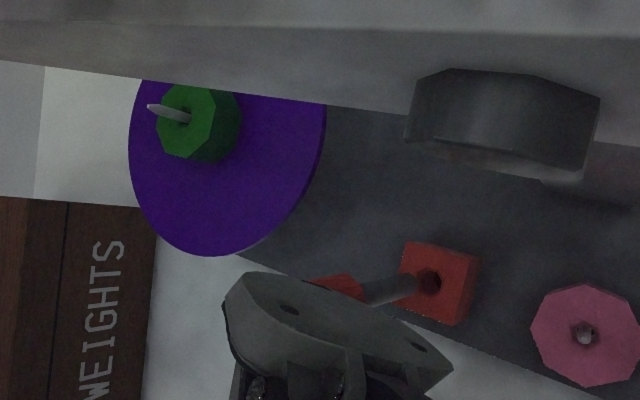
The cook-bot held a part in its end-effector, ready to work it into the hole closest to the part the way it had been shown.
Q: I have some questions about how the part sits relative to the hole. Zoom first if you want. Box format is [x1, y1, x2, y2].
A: [370, 220, 490, 340]
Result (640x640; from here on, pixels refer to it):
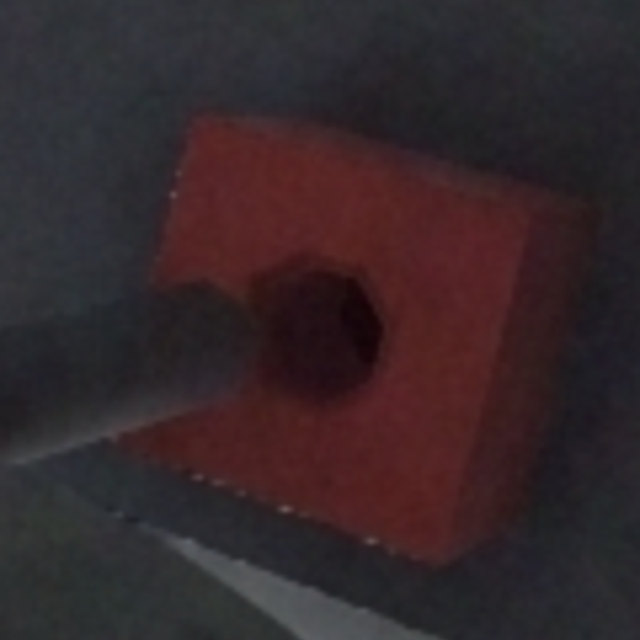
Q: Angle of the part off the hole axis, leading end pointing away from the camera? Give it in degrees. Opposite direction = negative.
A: -12
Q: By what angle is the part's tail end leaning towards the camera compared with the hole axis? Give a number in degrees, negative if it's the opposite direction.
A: -12
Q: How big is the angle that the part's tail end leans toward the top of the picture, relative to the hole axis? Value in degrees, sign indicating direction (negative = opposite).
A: -2
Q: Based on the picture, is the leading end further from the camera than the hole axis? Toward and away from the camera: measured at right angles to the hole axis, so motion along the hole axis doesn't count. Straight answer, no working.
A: yes
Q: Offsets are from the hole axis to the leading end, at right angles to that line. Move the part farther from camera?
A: No
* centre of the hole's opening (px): [312, 334]
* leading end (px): [225, 334]
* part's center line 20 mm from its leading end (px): [93, 370]
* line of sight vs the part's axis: 32 degrees
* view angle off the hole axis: 18 degrees
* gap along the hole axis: 16.4 mm
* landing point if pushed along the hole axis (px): [286, 321]
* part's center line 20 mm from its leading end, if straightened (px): [138, 352]
